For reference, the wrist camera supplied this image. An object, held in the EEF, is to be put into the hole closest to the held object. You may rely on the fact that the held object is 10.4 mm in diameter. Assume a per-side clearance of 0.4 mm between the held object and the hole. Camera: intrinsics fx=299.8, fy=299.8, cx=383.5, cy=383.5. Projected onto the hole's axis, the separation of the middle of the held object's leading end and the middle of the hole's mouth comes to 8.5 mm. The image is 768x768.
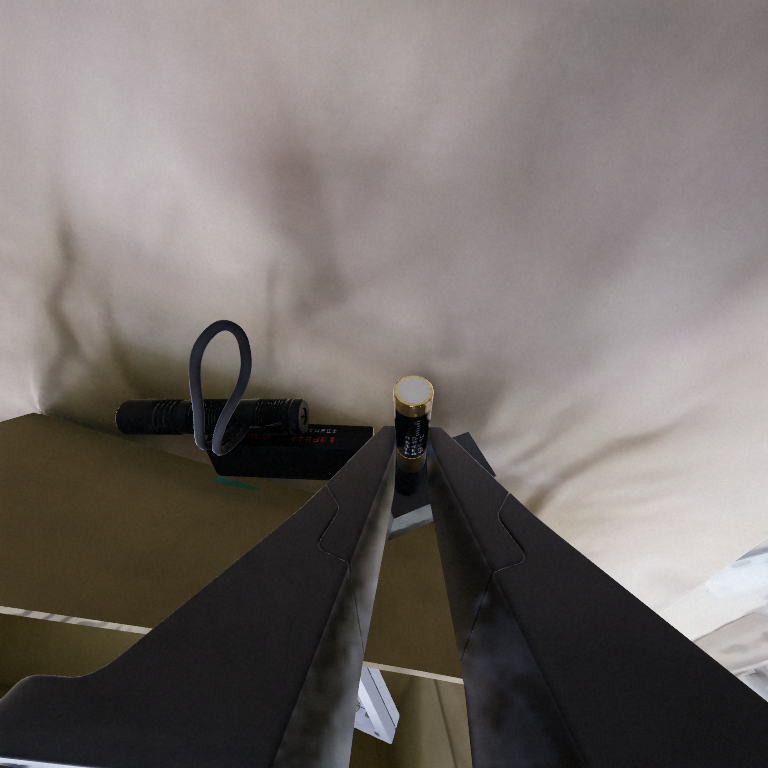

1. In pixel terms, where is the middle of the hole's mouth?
(406, 480)
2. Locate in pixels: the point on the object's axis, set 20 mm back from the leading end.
(411, 435)
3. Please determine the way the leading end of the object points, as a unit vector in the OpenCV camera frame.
[0.06, 0.61, 0.79]
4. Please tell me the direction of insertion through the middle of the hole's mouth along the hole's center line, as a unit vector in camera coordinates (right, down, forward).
[-0.05, 0.61, 0.79]
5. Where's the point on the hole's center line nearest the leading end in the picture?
(409, 472)
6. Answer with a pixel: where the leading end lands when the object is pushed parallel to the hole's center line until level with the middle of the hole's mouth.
(408, 469)
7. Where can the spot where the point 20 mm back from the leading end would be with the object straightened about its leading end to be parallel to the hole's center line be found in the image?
(418, 435)
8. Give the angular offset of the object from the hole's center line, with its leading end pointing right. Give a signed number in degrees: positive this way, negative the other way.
6
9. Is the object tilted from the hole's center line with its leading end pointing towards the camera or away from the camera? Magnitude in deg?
2 degrees away
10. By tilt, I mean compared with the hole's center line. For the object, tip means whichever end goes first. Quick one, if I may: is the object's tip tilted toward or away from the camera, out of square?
Away
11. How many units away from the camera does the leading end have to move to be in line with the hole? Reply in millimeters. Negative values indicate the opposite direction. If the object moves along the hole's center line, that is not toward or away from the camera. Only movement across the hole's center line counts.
-4.4
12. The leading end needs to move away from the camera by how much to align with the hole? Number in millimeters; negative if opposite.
-4.4
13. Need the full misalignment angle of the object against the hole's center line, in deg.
6
